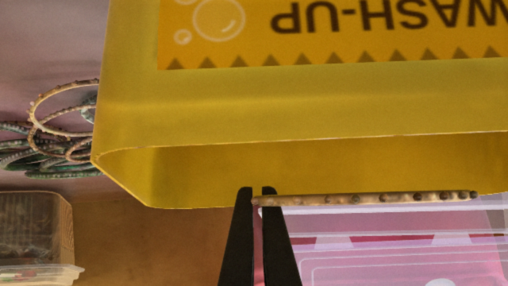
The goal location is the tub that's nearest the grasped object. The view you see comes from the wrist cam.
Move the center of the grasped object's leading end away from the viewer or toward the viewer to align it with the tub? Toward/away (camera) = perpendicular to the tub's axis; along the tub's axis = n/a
away
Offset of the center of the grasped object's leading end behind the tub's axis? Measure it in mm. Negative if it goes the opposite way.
-7
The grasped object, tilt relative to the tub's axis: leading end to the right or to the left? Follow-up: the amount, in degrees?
right, 3°
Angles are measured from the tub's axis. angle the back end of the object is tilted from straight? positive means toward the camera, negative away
-10°
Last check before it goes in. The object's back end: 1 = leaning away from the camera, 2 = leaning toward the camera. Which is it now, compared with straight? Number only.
1
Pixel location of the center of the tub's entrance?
[353, 176]
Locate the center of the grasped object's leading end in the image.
[357, 192]
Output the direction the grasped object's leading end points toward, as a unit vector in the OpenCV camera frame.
[-0.03, -0.99, 0.11]
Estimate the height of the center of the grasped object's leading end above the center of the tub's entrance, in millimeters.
6 mm
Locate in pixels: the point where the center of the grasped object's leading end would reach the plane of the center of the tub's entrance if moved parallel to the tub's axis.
[354, 171]
